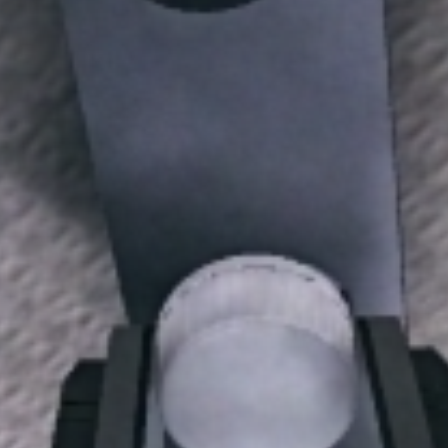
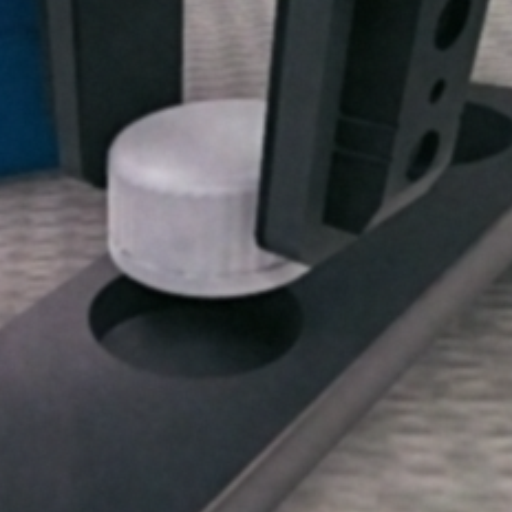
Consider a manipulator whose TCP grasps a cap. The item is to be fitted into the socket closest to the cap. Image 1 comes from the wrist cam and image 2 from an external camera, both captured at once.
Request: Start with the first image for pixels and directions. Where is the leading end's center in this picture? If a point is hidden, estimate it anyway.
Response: (254, 335)
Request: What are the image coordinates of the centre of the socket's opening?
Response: (265, 336)
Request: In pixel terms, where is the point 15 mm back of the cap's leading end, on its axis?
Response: (257, 391)
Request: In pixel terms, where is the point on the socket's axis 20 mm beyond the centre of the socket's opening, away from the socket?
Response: (271, 407)
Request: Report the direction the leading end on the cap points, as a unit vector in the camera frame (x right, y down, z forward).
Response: [-0.07, -0.63, 0.77]
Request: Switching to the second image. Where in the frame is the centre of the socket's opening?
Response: (191, 313)
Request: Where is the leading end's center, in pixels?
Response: (211, 241)
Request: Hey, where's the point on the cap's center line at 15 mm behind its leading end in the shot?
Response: (215, 156)
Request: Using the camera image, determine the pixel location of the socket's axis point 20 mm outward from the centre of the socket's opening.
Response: (195, 206)
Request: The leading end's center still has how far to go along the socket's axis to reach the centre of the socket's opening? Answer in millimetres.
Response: 9.5 mm
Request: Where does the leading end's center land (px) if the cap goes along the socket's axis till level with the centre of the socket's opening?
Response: (209, 289)
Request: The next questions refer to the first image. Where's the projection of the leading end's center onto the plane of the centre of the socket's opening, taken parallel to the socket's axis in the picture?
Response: (252, 304)
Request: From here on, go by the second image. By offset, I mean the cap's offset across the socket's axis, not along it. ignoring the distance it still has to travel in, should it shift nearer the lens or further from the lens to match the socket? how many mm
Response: nearer the lens, 6.9 mm
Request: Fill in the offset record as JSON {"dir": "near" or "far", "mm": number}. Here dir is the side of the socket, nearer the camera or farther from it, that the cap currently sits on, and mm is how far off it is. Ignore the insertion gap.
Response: {"dir": "far", "mm": 6.9}
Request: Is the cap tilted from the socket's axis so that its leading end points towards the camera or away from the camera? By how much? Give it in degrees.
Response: 0 deg
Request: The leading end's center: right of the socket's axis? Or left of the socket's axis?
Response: Right
